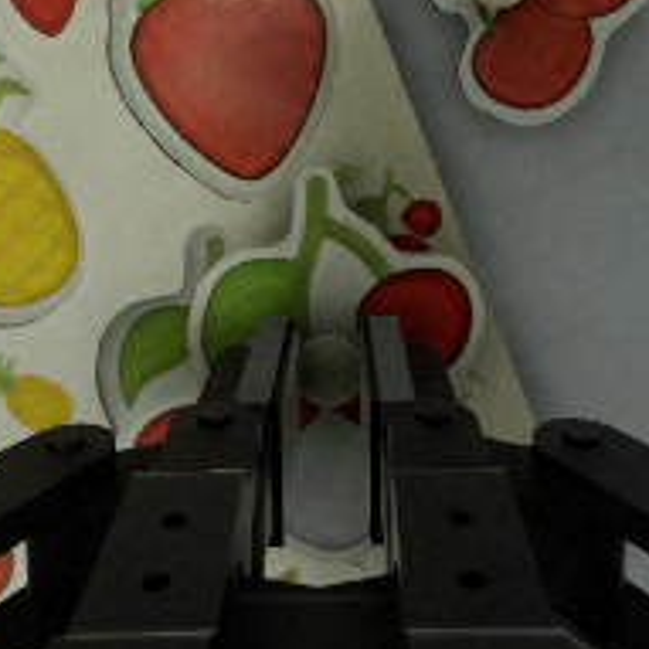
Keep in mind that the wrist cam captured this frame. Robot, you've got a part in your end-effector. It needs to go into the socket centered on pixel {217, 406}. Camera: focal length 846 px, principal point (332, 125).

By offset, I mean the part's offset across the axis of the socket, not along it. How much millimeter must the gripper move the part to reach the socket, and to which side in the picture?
19.0 mm to the left
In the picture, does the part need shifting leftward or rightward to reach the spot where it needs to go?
It needs shifting leftward.
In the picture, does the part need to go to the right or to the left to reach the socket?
It needs to go to the left.
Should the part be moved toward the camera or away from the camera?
away from the camera
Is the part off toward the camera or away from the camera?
toward the camera
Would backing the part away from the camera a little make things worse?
No
